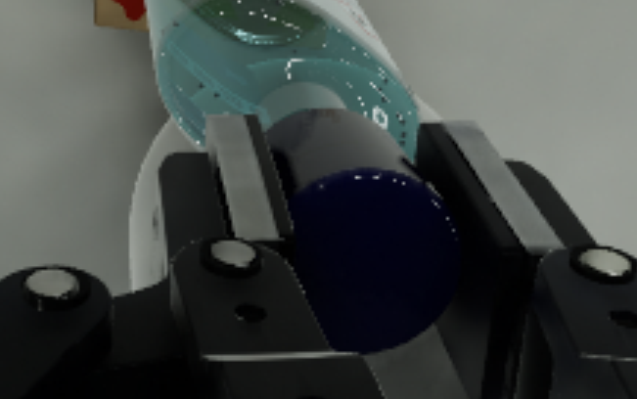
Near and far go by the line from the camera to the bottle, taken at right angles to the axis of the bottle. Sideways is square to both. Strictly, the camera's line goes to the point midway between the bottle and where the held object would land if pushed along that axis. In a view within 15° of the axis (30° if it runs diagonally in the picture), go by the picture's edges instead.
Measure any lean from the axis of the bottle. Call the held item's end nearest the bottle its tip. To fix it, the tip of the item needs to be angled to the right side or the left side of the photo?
It needs to be angled to the right side.
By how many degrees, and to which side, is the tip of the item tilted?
2° to the left
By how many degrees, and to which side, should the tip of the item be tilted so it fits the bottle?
2° to the right
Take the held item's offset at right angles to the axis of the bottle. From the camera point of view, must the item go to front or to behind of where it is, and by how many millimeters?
To behind, 1 mm
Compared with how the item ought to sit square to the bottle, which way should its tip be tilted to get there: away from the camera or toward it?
Toward it
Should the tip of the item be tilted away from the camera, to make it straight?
No
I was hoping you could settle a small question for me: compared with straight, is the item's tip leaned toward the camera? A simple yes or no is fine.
No
